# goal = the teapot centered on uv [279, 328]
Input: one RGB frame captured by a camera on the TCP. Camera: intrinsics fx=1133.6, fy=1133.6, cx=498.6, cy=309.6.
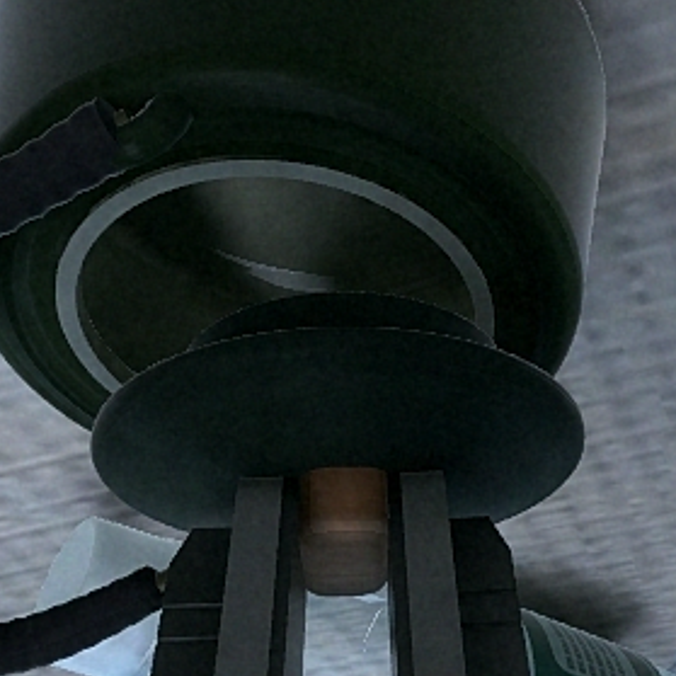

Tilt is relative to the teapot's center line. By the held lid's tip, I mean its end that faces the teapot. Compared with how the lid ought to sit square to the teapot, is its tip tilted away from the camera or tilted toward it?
Toward it
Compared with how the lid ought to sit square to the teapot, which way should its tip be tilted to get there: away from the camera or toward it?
Away from the camera
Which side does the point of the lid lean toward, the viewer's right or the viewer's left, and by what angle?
The viewer's left, 5°
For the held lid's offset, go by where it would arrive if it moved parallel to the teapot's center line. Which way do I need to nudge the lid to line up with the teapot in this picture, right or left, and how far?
Left, 9.3 mm
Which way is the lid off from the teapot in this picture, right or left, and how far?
Right, 9.3 mm
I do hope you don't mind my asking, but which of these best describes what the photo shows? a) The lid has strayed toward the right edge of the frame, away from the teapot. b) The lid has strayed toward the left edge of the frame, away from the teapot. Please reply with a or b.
a
